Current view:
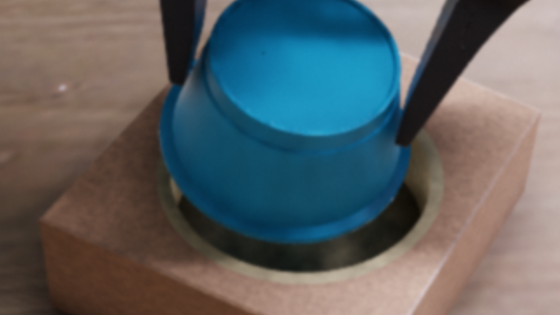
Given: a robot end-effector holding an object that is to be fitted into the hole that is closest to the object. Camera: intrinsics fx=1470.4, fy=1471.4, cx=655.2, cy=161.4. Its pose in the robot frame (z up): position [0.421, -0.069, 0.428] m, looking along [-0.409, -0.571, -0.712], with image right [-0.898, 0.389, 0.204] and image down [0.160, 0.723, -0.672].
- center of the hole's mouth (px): (303, 173)
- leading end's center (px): (287, 138)
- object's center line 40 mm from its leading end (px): (305, 61)
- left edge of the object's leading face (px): (159, 124)
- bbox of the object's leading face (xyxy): [159, 40, 408, 244]
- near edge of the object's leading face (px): (280, 243)
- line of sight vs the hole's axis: 42°
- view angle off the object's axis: 34°
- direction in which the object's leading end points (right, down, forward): [-0.33, 0.54, 0.78]
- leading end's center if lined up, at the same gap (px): (304, 155)
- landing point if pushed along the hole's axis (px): (286, 155)
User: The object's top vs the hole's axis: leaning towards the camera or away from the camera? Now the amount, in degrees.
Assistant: towards, 9°
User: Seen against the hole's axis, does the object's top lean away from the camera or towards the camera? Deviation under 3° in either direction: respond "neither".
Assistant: towards
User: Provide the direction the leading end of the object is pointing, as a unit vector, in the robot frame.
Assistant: [0.06, -0.18, -0.98]
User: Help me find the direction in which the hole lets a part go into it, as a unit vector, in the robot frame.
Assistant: [0.00, 0.00, -1.00]
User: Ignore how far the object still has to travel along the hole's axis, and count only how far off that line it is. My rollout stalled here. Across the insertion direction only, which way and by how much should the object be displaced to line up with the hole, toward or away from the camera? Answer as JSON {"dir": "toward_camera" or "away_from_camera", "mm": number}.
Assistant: {"dir": "toward_camera", "mm": 7.1}
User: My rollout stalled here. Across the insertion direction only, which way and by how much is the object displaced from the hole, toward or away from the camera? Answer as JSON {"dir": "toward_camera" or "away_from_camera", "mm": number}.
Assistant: {"dir": "away_from_camera", "mm": 7.1}
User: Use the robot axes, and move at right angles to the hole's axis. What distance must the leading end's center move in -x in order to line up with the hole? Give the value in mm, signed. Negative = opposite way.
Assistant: 3.2
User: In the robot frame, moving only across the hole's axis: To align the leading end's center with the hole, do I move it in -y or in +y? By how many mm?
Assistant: +y, 8.3 mm
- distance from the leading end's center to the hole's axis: 8.9 mm
